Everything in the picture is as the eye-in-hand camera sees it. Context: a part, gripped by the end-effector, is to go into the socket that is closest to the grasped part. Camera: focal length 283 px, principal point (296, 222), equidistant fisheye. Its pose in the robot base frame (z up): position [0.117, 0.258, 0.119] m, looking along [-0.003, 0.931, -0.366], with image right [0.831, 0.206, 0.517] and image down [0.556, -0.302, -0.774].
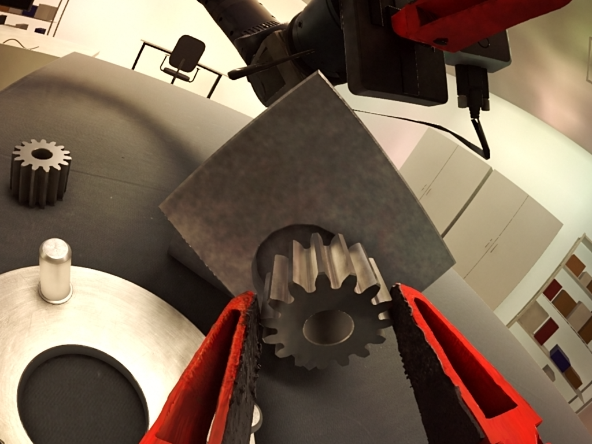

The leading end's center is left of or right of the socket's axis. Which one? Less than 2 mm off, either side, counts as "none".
Right

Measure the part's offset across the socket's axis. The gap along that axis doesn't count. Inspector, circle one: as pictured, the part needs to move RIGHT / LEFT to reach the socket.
Left

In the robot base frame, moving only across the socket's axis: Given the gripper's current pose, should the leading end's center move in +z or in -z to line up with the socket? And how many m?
0.0050 m -z

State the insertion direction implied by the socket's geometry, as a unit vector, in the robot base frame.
[-0.10, 0.97, -0.22]

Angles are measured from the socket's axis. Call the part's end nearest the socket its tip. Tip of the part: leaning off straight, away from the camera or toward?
Toward

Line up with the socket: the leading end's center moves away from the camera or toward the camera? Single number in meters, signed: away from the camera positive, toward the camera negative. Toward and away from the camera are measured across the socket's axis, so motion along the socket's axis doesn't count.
0.0003

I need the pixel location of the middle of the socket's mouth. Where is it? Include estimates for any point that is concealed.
(301, 273)

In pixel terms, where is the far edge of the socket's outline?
(308, 316)

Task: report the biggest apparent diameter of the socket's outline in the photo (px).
101

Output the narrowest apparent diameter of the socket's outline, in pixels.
93

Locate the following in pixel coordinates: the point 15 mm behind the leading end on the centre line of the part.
(325, 307)

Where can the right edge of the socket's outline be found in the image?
(351, 266)

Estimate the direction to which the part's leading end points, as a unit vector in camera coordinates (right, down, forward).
[-0.01, -0.39, 0.92]

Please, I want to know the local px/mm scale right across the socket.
2.3

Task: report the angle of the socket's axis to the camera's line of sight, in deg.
21

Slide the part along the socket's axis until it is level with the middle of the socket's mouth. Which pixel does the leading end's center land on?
(319, 270)

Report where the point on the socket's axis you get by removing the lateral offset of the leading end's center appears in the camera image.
(302, 285)

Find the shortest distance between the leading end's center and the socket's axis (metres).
0.0076
